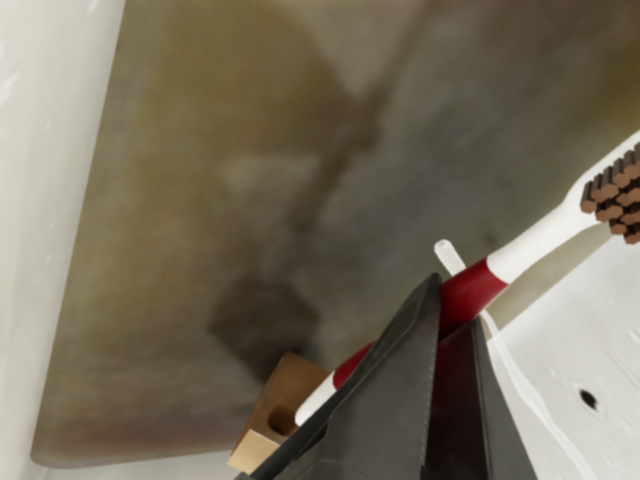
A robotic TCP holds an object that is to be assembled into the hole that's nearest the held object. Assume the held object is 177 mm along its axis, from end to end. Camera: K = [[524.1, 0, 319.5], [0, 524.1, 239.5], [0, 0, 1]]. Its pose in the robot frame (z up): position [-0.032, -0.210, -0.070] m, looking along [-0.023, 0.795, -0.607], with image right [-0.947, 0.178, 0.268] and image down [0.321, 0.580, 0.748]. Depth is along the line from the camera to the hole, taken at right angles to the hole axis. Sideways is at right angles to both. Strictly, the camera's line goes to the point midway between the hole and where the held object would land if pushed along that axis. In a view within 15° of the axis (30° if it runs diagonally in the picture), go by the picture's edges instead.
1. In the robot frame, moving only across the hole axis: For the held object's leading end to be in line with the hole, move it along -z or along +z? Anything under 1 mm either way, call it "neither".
-z
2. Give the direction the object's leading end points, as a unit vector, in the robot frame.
[0.66, 0.75, -0.08]
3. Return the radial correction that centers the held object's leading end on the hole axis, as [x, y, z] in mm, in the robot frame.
[3.3, -2.2, -3.7]
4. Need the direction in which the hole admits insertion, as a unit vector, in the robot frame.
[0.55, 0.83, 0.00]
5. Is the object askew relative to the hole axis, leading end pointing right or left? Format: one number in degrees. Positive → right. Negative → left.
-8.6
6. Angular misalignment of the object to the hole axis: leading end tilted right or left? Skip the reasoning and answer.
left
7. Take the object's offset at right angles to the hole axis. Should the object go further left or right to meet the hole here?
left
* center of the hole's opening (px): [283, 420]
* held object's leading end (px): [298, 422]
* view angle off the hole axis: 31.6°
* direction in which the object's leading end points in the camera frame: [-0.51, 0.58, 0.63]
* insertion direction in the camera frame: [-0.38, 0.66, 0.65]
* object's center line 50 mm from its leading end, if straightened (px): [347, 360]
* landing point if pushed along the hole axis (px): [293, 428]
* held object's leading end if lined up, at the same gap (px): [287, 414]
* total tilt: 9.1°
